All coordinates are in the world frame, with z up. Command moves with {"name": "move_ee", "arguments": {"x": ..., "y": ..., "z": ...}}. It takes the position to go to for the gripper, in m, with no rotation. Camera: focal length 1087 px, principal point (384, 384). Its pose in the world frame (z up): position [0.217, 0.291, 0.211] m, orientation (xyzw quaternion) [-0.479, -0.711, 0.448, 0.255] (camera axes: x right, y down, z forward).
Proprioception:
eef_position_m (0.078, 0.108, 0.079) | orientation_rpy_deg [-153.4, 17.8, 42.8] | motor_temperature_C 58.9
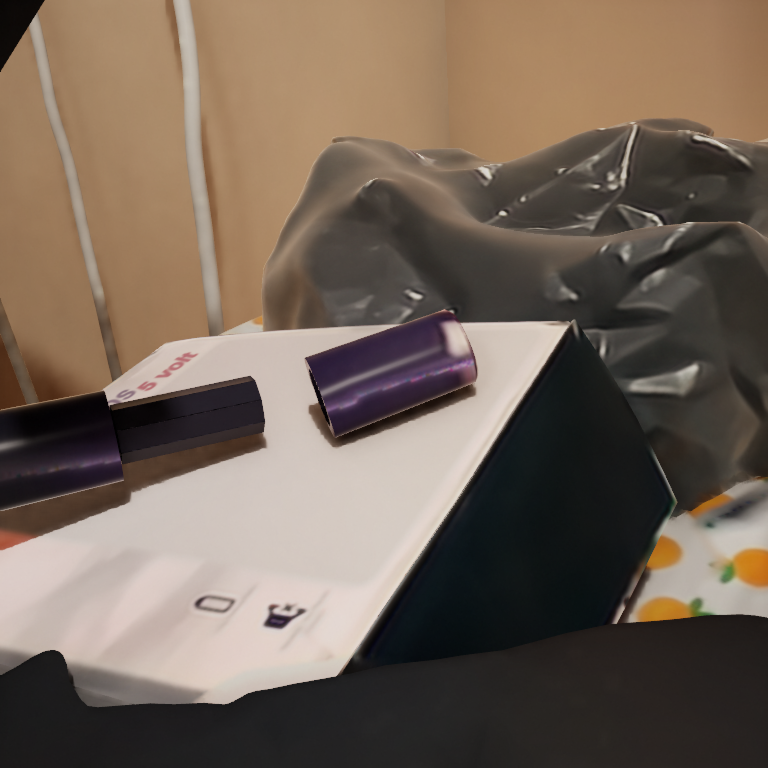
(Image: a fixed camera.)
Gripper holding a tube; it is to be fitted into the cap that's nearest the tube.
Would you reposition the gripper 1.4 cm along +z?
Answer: {"name": "move_ee", "arguments": {"x": 0.078, "y": 0.108, "z": 0.093}}
